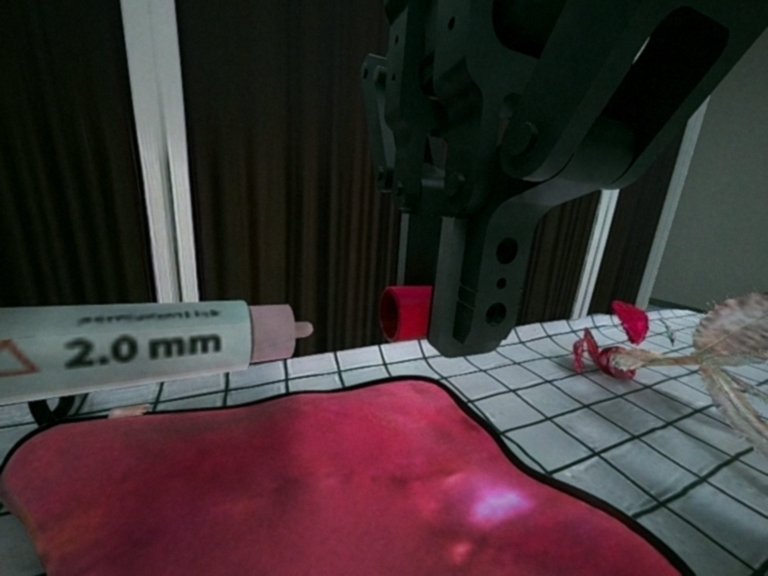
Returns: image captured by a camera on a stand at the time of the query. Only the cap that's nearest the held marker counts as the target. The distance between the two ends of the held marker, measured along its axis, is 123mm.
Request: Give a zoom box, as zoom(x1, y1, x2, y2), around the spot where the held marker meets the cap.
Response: zoom(70, 80, 460, 470)
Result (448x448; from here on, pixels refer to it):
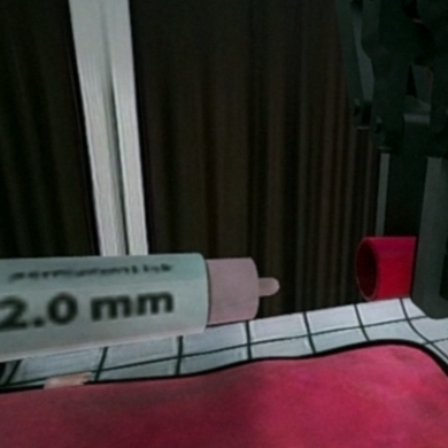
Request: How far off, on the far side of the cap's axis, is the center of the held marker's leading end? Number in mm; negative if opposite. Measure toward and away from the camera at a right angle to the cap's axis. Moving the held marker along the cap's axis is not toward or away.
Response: -5
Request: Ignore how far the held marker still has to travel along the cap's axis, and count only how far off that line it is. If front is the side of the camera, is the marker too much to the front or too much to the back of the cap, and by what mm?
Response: Too much to the front, 5 mm.
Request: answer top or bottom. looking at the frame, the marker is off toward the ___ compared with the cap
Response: bottom
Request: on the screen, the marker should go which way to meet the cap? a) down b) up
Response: b
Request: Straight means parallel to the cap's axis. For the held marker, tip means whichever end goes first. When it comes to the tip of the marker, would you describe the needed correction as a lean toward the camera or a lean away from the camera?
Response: Toward
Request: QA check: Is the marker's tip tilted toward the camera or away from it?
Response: The tip is tilted 12° away from the camera.
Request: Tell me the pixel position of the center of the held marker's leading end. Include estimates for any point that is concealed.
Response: [278, 285]
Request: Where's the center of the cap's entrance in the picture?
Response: [366, 269]
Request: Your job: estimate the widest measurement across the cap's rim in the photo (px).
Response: 54 px
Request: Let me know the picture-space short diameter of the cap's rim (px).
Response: 20 px
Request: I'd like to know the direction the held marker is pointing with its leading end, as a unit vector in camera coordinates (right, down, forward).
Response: [0.84, -0.01, 0.54]
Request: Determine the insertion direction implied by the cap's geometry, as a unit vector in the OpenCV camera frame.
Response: [0.93, -0.04, 0.36]
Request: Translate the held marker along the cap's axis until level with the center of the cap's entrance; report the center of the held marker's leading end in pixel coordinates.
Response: [375, 277]
